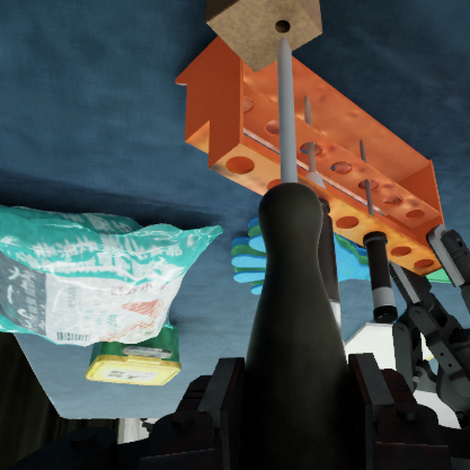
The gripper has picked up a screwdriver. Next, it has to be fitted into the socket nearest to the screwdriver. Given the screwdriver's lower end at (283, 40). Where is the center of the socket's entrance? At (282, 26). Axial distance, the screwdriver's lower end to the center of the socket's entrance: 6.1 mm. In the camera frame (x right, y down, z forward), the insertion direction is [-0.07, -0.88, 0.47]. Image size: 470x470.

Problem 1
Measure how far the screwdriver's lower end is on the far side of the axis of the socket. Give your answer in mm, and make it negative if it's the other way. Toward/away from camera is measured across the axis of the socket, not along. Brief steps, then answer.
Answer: Leading end at (283, 40), socket at (282, 26)
Gap along the axis ≈ 6.1 mm
Pushed straight in, it lands at (283, 29)
Its miss has a component of 3.2 px away from the camera
Scale that way ≈ 2.09 px/mm
Offset = 3.2 / 2.09 = 1.5 mm
Answer: 1.5
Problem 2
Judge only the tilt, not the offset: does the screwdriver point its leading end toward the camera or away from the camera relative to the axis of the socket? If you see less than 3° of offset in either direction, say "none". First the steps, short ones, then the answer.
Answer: If it were straight, the screwdriver would be seen about 39° from end-on
It's seen about 37° from end-on
Its back end leans 39 - 37 = 2° toward the camera, so its leading end points away from the camera
Answer: none
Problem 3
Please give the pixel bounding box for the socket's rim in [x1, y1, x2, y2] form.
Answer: [275, 19, 290, 33]
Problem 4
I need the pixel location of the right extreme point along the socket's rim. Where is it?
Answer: (290, 26)
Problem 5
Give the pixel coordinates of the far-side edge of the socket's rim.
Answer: (283, 33)
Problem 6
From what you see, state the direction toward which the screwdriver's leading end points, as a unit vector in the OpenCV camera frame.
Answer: [-0.05, -0.87, 0.49]
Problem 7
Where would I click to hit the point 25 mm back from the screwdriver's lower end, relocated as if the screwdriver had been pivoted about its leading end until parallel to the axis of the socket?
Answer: (286, 84)
